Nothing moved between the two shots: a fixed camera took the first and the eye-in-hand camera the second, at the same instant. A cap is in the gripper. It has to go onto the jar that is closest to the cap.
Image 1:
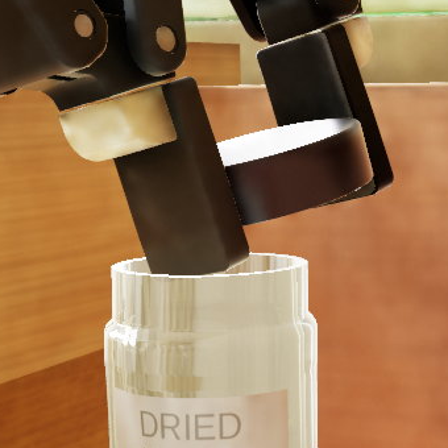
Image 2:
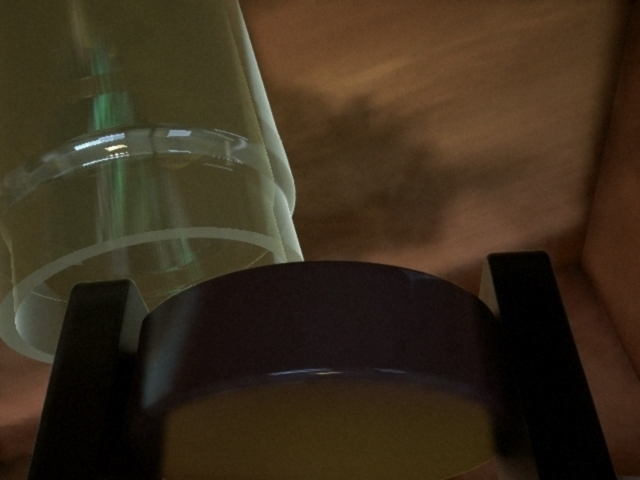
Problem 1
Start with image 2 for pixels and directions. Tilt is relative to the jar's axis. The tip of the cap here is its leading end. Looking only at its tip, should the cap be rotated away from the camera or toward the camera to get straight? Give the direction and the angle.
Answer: Toward the camera, 5°
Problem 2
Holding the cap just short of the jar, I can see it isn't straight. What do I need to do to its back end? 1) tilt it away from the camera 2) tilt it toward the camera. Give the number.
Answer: 1
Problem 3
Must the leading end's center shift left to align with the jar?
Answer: yes
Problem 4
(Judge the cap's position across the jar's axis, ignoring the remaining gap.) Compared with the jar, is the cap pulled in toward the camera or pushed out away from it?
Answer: Pulled in
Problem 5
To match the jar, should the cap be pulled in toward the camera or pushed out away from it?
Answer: Pushed out
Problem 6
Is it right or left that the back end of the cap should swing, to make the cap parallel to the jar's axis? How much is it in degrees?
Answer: right, 13°
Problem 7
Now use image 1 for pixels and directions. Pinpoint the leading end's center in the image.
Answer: (270, 200)
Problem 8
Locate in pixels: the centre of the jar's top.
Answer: (210, 262)
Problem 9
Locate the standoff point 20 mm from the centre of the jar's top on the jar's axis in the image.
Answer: (207, 162)
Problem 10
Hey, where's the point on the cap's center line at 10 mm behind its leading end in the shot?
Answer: (258, 154)
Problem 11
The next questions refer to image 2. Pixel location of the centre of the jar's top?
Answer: (161, 309)
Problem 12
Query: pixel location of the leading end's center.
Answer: (317, 354)
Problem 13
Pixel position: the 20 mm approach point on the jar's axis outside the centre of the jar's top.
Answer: (186, 466)
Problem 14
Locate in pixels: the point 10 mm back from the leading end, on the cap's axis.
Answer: (320, 434)
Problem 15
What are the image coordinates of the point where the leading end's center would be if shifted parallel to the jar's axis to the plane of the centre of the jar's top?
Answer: (296, 276)
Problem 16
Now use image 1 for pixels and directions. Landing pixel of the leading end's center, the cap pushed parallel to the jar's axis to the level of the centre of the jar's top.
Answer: (271, 253)
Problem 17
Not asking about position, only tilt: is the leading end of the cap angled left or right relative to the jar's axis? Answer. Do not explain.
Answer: right
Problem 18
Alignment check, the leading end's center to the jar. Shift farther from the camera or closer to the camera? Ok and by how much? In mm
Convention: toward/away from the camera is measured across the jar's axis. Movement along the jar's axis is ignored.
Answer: closer, 12.6 mm
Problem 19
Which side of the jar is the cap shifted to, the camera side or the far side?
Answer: The far side, 12.6 mm.
